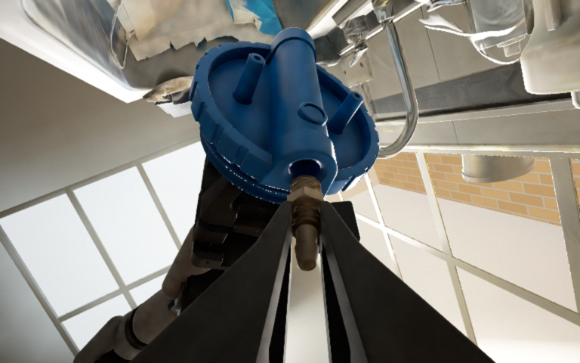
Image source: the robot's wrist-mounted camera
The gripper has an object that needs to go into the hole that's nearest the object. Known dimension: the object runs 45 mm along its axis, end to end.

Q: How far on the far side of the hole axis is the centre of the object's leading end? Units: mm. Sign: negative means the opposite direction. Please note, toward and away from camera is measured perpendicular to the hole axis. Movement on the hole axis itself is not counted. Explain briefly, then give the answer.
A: Leading end at [305, 187], hole at [305, 173]
Gap along the axis ≈ 3.3 mm
Pushed straight in, it lands at [305, 181]
Its miss has a component of 7.8 px away from the camera
Scale that way ≈ 1.47 px/mm
Offset = 7.8 / 1.47 = 5.3 mm
Answer: +5.3
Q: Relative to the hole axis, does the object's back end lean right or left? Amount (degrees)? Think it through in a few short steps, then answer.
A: Leading end at [305, 187]
30 mm back along its center line: [306, 233]
If it were straight, that would be at [311, 249]
The difference has a component of 3.7 px left
At about 2.74 px/mm, that's 3.7 / 2.74 = 1.4 mm
Its back end leans asin(1.4 / 30) = 3° that way, so its leading end points right
Answer: 3° left
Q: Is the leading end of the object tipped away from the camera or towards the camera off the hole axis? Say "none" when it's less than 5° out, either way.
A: away
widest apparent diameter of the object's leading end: 31 px
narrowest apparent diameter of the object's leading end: 25 px
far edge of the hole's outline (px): [306, 186]
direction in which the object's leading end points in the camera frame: [0.03, -0.54, 0.84]
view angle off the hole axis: 49°
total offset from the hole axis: 5.3 mm
